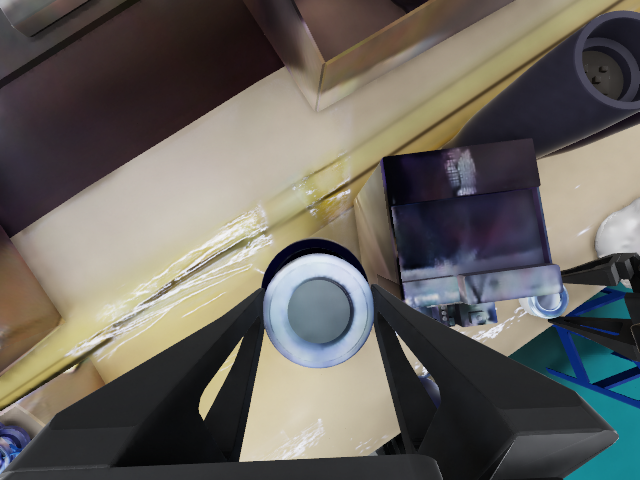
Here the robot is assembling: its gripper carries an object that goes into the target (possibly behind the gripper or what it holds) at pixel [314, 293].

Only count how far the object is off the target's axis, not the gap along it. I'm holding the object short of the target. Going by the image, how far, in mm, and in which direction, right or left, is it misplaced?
2.5 mm, right

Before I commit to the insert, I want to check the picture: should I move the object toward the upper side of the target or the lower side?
Move it toward the upper side in the picture.
